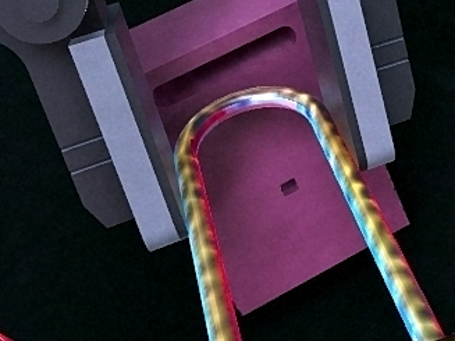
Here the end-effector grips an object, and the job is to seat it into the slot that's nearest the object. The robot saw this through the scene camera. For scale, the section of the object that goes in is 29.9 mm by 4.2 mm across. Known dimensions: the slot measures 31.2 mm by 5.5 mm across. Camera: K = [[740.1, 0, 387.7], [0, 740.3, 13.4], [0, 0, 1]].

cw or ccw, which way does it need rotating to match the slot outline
ccw
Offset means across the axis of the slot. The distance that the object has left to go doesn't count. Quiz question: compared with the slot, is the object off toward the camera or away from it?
Away from it
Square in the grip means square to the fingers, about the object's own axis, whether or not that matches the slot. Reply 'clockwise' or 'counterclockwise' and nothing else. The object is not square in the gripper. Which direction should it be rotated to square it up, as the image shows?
counterclockwise
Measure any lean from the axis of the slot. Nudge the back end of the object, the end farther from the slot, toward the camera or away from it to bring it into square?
Toward the camera
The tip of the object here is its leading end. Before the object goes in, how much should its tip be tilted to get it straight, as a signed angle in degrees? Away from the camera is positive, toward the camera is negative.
+2°
